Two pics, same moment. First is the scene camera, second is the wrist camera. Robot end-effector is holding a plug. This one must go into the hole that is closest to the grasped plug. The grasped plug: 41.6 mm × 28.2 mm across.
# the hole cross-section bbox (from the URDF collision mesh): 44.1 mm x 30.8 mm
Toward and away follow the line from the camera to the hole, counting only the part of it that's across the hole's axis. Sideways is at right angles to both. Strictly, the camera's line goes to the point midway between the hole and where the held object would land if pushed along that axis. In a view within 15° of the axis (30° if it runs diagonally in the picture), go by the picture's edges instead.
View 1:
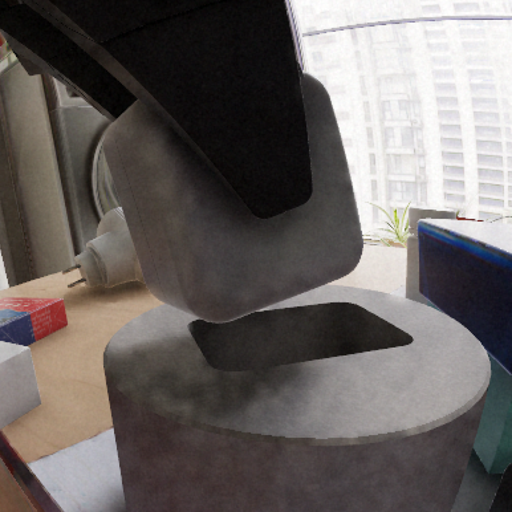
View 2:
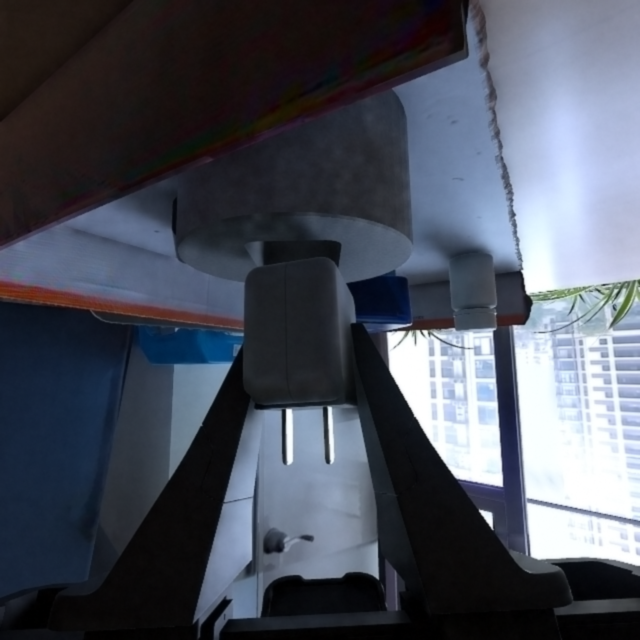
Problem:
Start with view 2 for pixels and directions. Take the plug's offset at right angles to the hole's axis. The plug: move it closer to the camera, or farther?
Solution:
Farther
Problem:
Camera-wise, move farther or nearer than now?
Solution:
Farther
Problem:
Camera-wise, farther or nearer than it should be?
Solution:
Nearer
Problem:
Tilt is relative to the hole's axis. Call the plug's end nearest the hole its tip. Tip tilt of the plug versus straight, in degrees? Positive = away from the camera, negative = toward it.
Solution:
+9°
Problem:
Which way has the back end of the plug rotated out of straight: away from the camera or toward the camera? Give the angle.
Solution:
Toward the camera, 9°
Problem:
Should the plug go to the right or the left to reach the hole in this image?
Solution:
The left
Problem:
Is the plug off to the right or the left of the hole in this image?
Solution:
The right
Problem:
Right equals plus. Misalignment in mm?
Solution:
2.7 mm
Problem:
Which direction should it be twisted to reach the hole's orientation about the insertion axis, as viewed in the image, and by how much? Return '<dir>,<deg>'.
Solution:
clockwise,14
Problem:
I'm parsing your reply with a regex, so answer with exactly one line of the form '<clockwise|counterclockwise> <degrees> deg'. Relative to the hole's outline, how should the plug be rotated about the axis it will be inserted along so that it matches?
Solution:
clockwise 14 deg
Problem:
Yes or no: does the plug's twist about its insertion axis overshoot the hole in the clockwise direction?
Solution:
No
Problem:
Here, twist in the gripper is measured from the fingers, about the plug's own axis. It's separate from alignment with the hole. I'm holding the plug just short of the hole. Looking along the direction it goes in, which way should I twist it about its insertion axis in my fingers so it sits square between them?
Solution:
Clockwise
